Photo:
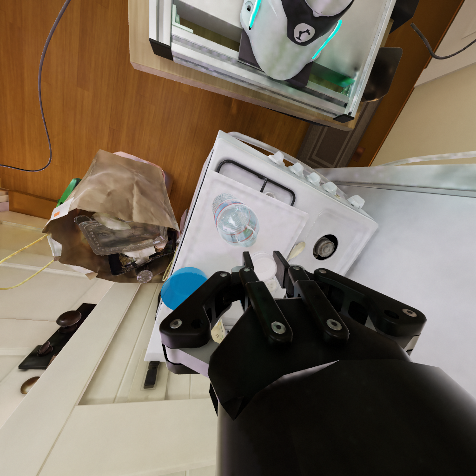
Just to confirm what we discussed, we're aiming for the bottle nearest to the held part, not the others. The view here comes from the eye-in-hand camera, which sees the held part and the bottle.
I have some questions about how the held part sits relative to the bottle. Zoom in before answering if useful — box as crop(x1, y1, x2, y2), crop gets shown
crop(200, 200, 300, 300)
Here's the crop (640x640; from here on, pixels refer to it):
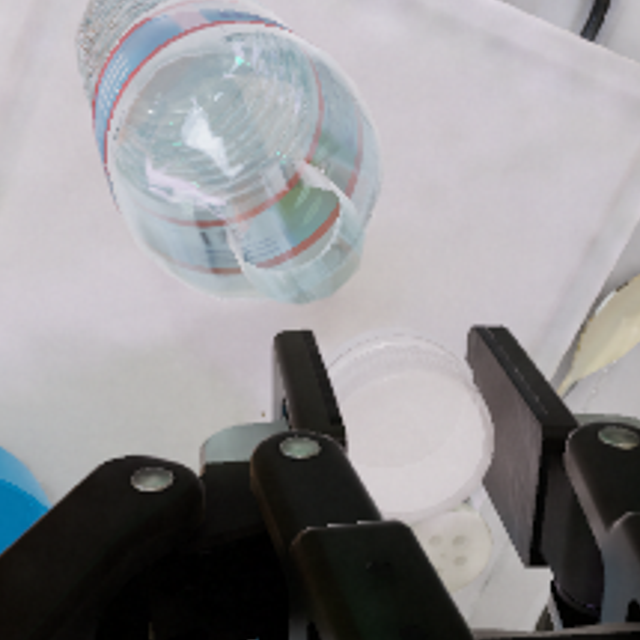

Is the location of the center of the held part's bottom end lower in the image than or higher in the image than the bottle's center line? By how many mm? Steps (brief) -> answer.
Leading end at [390, 404], bottle at [304, 247]
Gap along the axis ≈ 35.5 mm
Pushed straight on, it lands at [328, 311]
Its miss has a component of 66.6 px down in the image
Scale that way ≈ 4.72 px/mm
Offset = 66.6 / 4.72 = 14.1 mm
Final answer: lower, 14.1 mm

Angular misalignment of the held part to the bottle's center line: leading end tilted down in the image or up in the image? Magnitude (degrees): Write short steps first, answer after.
Leading end at [390, 404]
10 mm back along its center line: [402, 434]
If it were straight, that would be at [412, 437]
The difference has a component of 3.8 px up in the image
At about 5.49 px/mm, that's 3.8 / 5.49 = 0.7 mm
Its back end leans asin(0.7 / 10) = 4° that way, so its leading end points down in the image
Final answer: down, 4 degrees

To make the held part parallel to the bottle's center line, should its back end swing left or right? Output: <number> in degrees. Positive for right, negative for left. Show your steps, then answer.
Leading end at [390, 404]
10 mm back along its center line: [402, 434]
If it were straight, that would be at [412, 437]
The difference has a component of 10.3 px left
At about 6.11 px/mm, that's 10.3 / 6.11 = 1.7 mm
Its back end leans asin(1.7 / 10) = 10° that way, so its leading end points right
Final answer: 10

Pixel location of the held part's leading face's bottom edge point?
[387, 480]

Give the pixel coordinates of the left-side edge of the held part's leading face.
[304, 407]

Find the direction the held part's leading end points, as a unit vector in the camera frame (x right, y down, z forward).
[-0.05, -0.32, 0.95]
